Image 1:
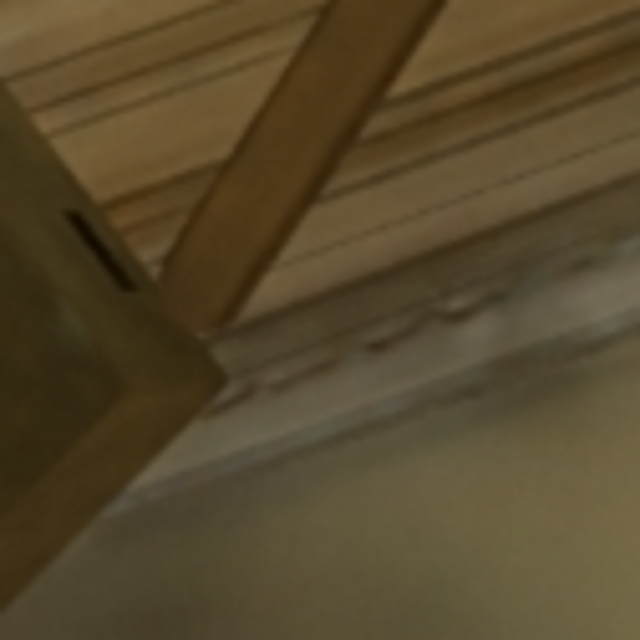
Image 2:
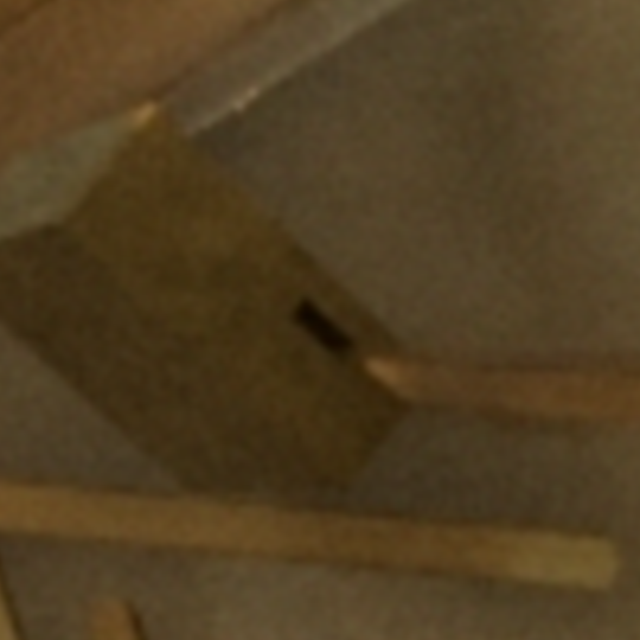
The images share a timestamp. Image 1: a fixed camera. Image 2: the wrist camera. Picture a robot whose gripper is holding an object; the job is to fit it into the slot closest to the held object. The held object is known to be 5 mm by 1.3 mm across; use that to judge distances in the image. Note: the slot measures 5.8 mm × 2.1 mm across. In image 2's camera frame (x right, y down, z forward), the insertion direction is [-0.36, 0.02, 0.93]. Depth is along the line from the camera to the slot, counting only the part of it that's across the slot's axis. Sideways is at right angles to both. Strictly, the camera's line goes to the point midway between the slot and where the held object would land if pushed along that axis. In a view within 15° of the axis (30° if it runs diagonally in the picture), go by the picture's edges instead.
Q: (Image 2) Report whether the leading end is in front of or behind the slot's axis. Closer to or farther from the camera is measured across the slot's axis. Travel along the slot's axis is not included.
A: behind
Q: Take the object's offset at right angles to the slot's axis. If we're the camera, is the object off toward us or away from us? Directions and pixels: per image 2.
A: away from us
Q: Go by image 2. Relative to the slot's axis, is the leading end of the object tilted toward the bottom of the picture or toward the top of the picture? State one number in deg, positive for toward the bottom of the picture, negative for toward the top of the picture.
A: -2.1
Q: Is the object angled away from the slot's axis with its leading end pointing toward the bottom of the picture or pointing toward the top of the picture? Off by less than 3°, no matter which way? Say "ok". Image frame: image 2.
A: ok
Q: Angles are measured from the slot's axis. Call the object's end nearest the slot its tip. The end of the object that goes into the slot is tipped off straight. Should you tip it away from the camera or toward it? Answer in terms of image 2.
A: toward
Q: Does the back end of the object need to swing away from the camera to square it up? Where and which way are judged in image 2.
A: Yes
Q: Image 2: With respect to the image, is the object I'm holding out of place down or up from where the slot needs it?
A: down
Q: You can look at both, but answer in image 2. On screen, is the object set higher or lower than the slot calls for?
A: lower
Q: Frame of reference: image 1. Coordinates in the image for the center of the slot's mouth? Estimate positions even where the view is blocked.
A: (100, 251)
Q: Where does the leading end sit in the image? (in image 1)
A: (181, 317)
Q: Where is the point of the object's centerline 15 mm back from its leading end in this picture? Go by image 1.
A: (324, 98)
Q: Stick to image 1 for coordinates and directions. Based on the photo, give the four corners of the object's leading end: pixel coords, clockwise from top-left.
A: (146, 290), (159, 287), (216, 344), (202, 348)
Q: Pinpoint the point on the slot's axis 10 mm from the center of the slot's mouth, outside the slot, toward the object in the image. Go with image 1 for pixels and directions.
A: (223, 121)
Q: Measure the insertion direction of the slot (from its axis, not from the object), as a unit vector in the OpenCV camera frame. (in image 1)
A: [-0.63, 0.58, 0.52]
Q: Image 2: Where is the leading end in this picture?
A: (388, 375)
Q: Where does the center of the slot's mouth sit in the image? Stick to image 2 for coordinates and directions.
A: (324, 331)
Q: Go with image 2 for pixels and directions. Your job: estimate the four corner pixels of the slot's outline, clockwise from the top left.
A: (305, 295), (359, 346), (343, 367), (289, 316)
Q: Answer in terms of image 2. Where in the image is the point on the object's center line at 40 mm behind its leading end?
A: (554, 384)
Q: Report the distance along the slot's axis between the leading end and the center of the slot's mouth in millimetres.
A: 1 mm
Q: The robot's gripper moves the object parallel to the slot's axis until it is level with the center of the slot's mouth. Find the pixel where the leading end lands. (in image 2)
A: (382, 375)
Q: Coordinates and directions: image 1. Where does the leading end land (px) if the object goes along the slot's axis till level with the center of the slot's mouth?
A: (167, 331)
